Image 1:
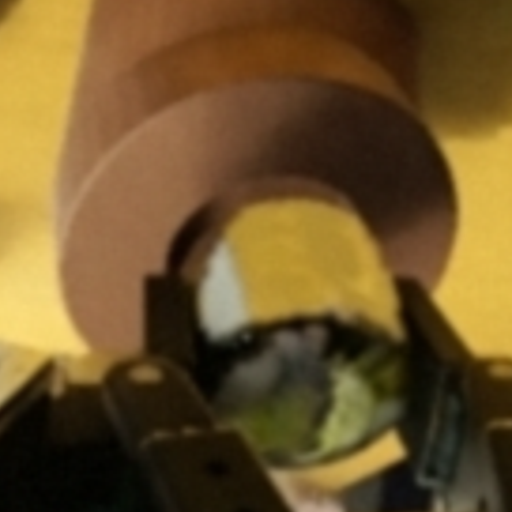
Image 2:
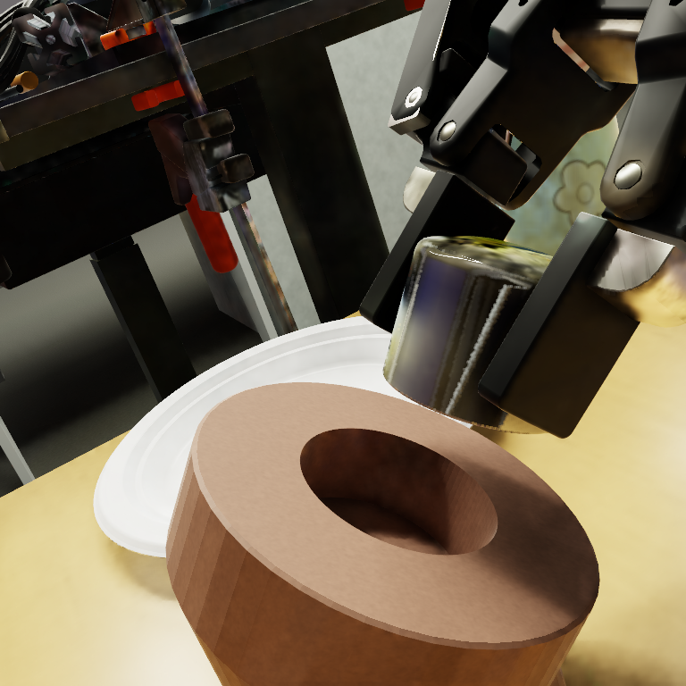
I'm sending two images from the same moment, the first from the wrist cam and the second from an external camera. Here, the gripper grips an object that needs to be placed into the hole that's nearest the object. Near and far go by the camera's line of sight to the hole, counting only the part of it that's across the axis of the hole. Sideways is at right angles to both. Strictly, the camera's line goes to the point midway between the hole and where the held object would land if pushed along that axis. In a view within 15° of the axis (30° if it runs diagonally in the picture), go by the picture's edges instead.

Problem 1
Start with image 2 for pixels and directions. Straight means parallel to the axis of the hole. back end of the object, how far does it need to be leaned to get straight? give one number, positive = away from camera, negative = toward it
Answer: -5°
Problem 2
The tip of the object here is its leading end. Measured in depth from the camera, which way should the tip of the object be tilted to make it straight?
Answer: Away from the camera
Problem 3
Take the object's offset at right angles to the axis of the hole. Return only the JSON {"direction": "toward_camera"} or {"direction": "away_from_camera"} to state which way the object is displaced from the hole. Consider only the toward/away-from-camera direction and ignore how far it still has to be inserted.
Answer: {"direction": "away_from_camera"}
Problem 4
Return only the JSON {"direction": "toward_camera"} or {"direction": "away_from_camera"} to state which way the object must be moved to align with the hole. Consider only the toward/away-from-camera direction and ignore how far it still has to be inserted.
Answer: {"direction": "toward_camera"}
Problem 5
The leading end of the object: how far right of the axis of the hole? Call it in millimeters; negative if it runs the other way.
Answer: 6.7
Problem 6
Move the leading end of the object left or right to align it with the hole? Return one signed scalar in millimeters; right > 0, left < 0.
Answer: -6.7
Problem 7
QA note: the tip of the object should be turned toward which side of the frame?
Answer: Left
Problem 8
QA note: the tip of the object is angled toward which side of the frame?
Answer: Right
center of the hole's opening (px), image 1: [266, 262]
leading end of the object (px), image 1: [283, 283]
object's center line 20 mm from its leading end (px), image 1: [294, 360]
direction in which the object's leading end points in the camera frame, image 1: [0.03, -0.61, 0.80]
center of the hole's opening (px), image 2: [399, 484]
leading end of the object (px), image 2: [470, 395]
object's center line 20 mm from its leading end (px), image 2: [497, 306]
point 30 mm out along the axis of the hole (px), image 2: [449, 360]
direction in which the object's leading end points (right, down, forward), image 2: [-0.23, 0.94, 0.25]
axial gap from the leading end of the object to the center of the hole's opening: 20.8 mm
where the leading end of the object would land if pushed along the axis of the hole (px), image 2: [436, 476]
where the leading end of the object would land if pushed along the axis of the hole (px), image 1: [259, 218]
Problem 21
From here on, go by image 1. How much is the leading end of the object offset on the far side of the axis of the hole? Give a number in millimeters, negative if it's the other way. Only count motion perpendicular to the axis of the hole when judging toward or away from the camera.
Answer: -12.0
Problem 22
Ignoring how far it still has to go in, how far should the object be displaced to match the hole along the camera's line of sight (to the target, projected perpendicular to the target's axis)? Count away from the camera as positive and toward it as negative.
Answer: +12.0 mm
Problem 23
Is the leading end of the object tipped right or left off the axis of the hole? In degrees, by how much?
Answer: 8° right
